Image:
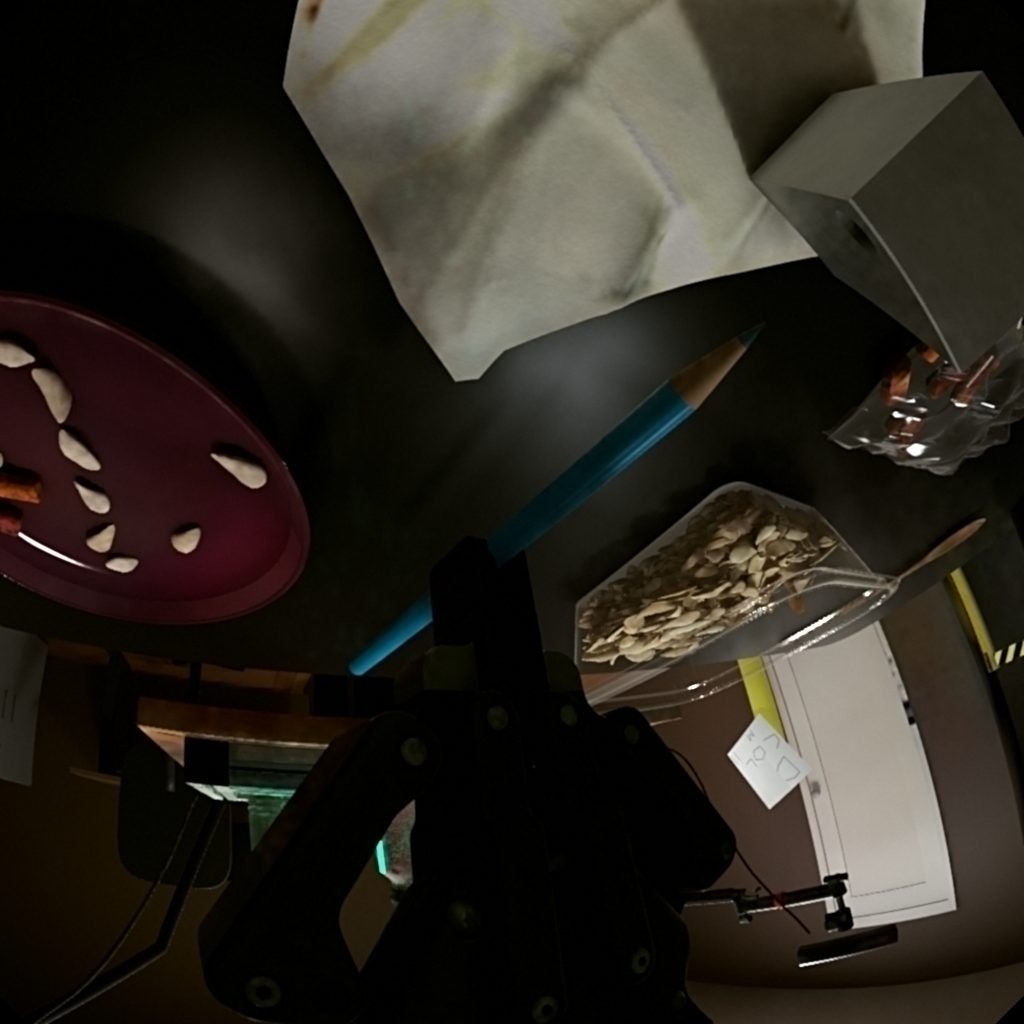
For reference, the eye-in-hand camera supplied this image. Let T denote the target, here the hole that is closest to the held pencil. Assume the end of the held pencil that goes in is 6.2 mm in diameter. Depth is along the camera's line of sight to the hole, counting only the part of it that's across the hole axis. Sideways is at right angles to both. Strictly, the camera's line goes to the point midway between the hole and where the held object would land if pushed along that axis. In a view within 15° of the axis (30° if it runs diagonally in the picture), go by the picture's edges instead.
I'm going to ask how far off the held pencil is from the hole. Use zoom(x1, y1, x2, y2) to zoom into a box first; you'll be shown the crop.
zoom(590, 160, 950, 520)
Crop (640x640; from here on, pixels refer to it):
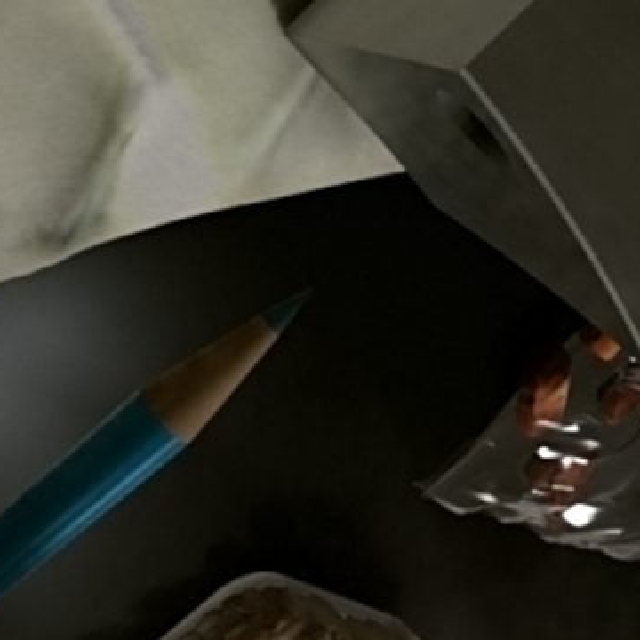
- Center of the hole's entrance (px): [474, 130]
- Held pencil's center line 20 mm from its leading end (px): [165, 414]
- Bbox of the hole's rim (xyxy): [436, 89, 512, 171]
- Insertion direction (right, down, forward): [0.56, -0.54, -0.63]
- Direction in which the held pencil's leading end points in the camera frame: [0.58, -0.52, -0.62]
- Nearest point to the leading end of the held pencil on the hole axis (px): [312, 282]
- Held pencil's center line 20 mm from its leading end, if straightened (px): [169, 418]

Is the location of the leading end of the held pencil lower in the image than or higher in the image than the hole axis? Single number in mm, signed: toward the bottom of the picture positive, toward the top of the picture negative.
0

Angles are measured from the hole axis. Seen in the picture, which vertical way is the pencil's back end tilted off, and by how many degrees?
Up, 2°
